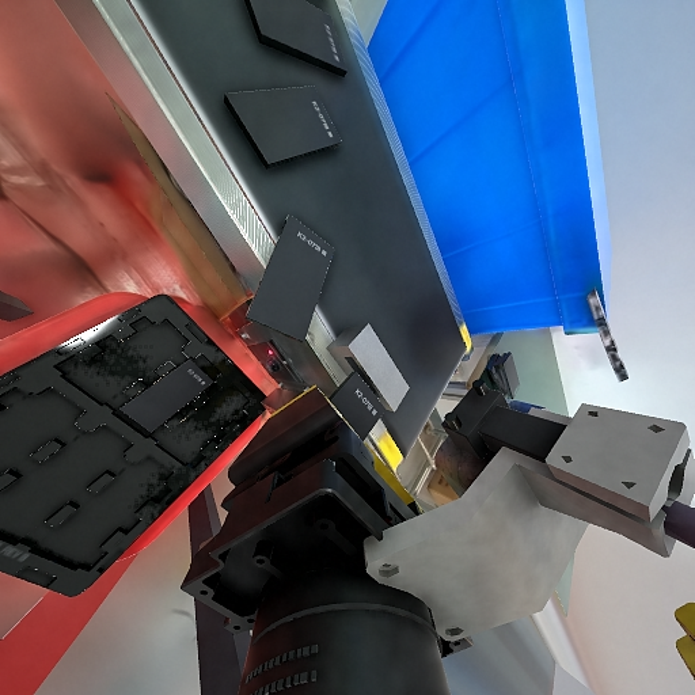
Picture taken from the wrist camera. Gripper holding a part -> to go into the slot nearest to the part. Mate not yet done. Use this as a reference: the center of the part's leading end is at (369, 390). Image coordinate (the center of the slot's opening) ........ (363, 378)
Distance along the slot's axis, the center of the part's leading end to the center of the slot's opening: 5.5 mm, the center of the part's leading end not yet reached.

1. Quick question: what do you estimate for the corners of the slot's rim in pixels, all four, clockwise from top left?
(343, 356), (351, 356), (381, 398), (373, 396)
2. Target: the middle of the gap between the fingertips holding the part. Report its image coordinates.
(340, 426)
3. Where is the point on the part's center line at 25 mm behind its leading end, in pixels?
(351, 413)
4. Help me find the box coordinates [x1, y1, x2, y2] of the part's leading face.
[352, 370, 386, 409]
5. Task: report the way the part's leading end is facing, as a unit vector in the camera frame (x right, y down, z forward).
[0.62, -0.64, 0.45]
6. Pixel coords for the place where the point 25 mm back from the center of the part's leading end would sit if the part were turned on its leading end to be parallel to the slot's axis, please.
(352, 414)
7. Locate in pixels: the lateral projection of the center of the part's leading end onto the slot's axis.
(359, 382)
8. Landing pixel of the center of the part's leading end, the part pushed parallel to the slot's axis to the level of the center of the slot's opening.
(373, 385)
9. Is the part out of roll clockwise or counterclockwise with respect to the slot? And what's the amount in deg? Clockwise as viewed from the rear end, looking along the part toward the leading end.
Counterclockwise, 6°
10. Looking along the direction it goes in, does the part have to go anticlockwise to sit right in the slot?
No
